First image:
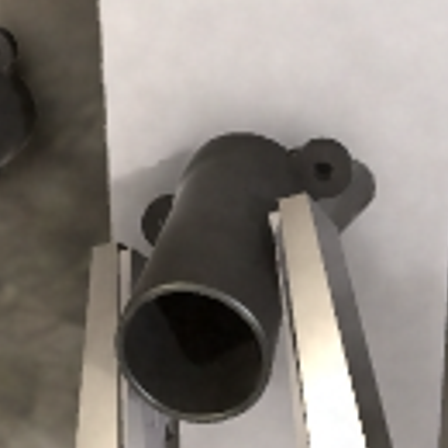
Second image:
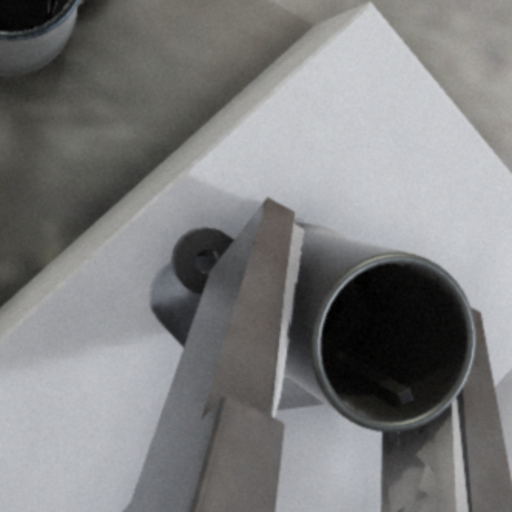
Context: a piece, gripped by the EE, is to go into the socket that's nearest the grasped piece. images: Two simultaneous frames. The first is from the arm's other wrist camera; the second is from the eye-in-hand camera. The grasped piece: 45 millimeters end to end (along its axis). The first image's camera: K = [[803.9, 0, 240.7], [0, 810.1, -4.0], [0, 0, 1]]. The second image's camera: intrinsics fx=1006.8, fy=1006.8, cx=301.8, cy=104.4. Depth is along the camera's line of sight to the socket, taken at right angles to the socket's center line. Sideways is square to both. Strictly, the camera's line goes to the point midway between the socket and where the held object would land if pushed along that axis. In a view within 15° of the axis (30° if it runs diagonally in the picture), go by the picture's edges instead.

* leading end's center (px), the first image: (245, 192)
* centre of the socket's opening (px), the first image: (261, 216)
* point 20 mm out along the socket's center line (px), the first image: (244, 279)
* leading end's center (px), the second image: (291, 295)
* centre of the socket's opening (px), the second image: (280, 329)
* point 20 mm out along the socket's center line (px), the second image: (318, 351)
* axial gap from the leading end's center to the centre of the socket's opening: 0.5 mm
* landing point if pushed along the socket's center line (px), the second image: (291, 295)
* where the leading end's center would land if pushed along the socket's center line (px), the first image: (246, 191)
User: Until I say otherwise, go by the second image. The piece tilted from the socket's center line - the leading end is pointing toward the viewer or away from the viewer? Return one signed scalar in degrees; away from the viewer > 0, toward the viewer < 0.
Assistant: 0
